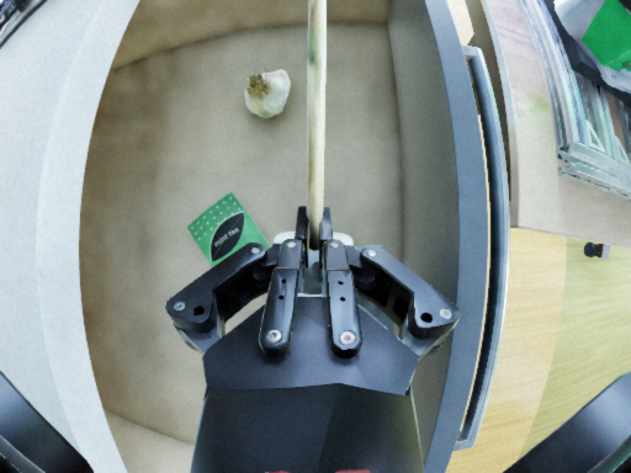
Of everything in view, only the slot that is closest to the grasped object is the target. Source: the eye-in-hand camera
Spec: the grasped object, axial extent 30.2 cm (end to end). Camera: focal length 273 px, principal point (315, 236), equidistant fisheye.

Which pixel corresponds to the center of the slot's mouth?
(319, 271)
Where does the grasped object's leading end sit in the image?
(314, 246)
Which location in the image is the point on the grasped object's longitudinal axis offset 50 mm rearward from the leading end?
(315, 167)
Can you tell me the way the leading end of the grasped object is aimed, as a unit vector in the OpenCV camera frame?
[-0.01, 0.95, 0.32]
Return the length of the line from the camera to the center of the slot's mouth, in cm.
18.6 cm
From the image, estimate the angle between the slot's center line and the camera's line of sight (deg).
56°
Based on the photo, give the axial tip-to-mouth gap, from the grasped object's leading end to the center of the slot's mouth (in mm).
20 mm
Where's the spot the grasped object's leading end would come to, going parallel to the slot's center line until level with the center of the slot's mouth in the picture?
(316, 271)
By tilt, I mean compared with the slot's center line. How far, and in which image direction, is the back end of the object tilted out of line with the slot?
4° to the right
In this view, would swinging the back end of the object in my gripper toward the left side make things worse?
No
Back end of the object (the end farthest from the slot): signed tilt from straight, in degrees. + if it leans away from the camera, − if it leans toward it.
8°
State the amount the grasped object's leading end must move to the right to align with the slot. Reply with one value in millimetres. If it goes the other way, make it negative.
2
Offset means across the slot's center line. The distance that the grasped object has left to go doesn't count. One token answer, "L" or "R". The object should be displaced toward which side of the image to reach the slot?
R
